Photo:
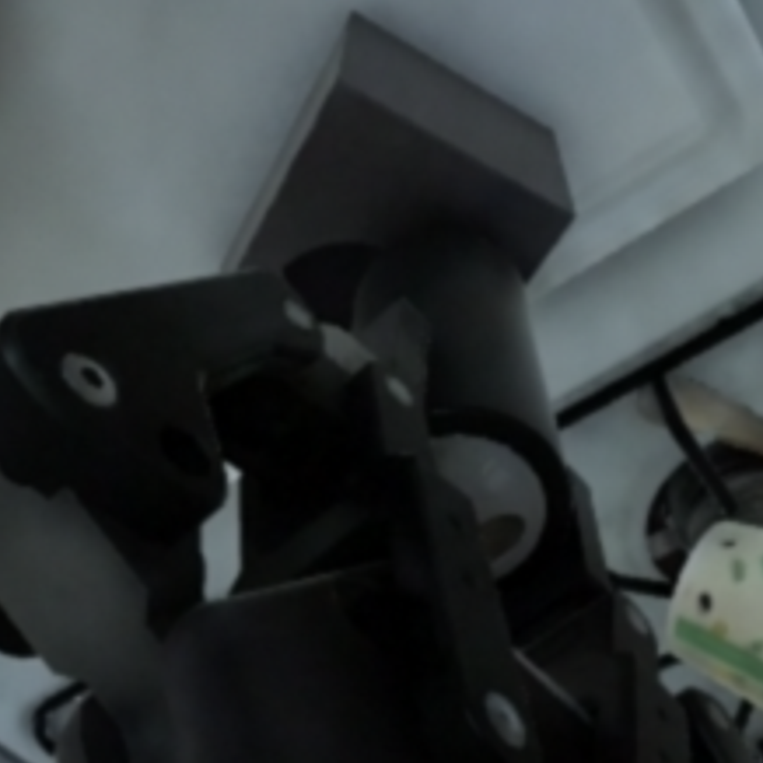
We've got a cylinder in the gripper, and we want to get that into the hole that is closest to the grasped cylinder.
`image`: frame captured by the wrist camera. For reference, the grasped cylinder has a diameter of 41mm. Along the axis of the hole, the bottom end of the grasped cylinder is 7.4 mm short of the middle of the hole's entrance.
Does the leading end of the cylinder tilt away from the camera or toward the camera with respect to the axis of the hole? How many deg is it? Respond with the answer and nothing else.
away, 8.5°
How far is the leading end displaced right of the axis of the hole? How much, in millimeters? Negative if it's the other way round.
21.4
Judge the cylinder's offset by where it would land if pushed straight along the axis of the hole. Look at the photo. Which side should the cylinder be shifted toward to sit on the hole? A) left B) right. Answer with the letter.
A
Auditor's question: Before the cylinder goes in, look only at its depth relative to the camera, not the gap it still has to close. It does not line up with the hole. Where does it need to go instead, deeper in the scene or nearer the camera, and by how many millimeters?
Deeper in the scene, 8.5 mm
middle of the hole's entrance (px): (351, 325)
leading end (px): (441, 314)
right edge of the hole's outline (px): (441, 330)
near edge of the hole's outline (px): (353, 242)
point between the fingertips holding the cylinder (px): (456, 421)
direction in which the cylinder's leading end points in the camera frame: [0.03, -0.48, 0.88]
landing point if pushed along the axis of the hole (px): (440, 299)
